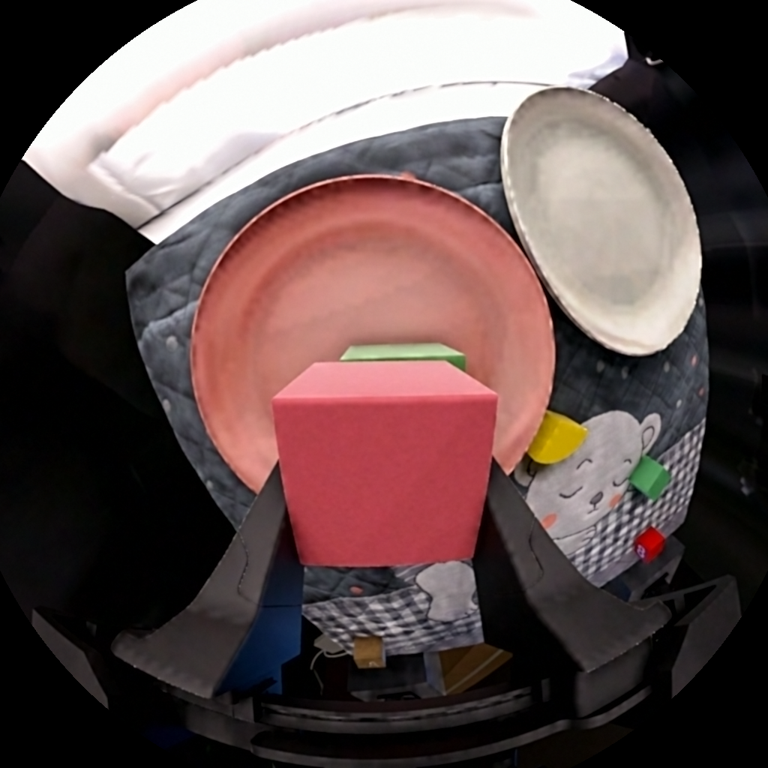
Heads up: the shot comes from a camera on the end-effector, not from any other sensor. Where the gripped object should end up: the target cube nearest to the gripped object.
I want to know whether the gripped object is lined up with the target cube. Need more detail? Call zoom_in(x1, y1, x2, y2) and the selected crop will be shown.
zoom_in(270, 290, 560, 580)
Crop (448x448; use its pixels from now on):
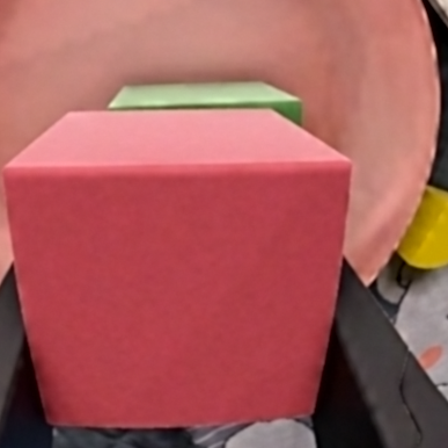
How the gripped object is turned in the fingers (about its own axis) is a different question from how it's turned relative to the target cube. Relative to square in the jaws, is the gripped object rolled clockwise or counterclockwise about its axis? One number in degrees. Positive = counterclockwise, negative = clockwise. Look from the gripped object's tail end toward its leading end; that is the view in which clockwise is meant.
-1
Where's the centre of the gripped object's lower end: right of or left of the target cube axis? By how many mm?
Left, 9.8 mm
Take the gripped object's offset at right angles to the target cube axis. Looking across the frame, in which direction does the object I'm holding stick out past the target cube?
To the left.
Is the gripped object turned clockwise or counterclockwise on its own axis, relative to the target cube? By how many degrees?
Clockwise, 1°
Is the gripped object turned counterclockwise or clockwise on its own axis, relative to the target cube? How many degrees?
Clockwise, 1°
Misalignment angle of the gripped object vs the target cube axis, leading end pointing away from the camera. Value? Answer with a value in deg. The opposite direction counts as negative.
0
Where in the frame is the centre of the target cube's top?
(208, 198)
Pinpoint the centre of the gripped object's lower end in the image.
(171, 207)
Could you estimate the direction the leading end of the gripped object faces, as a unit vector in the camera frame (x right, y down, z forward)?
[-0.04, -0.23, 0.97]
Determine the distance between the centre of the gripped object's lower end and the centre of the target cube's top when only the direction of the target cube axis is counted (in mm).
3.2 mm
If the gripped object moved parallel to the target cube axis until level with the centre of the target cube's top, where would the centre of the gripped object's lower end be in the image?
(171, 203)
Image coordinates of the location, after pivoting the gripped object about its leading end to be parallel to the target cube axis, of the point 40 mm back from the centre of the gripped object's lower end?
(176, 291)
